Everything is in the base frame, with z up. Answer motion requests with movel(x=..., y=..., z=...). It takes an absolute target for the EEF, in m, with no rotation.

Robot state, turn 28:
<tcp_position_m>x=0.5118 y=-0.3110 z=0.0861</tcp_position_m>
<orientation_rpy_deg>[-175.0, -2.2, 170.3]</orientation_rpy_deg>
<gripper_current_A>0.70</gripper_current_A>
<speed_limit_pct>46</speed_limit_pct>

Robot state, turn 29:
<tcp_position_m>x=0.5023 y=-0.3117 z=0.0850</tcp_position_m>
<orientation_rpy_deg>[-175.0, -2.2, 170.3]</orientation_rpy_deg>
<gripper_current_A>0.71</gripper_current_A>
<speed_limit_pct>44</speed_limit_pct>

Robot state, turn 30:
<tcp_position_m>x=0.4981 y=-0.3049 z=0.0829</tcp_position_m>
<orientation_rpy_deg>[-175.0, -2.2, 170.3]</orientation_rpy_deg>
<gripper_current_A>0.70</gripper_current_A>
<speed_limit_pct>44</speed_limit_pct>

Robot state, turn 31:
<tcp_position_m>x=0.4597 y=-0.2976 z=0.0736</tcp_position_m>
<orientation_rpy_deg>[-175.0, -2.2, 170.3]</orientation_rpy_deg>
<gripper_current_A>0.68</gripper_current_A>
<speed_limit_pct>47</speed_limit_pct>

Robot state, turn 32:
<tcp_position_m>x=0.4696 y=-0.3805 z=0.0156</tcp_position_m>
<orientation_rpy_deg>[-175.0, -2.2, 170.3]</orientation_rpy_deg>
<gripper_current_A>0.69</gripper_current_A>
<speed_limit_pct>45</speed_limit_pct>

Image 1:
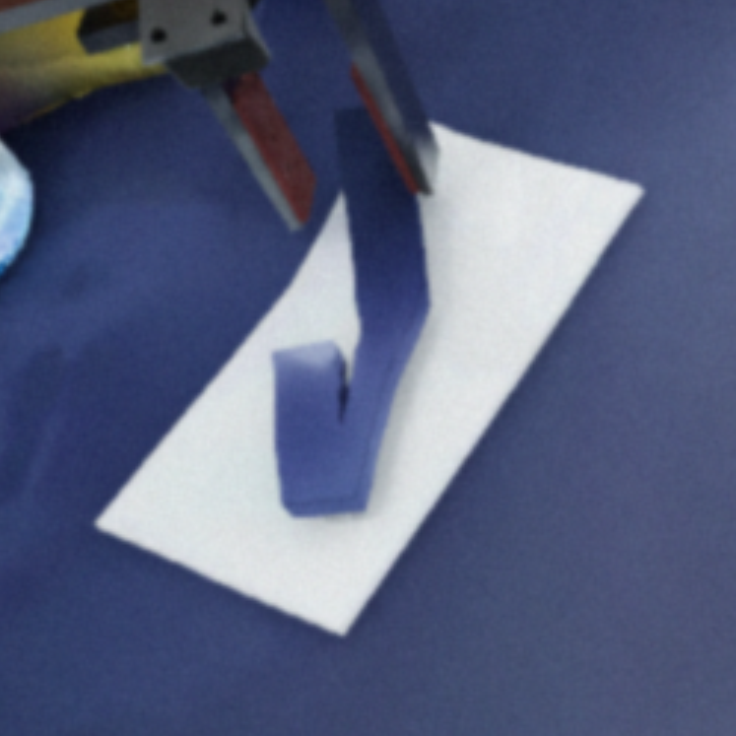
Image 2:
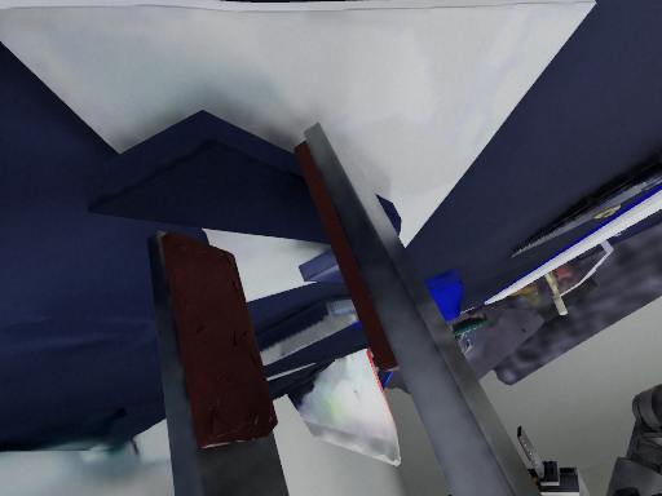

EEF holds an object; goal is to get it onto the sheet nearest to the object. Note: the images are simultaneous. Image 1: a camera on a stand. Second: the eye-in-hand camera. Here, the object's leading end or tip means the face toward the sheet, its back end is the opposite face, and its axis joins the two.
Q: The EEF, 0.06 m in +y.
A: movel(x=0.4696, y=-0.3205, z=0.0156)
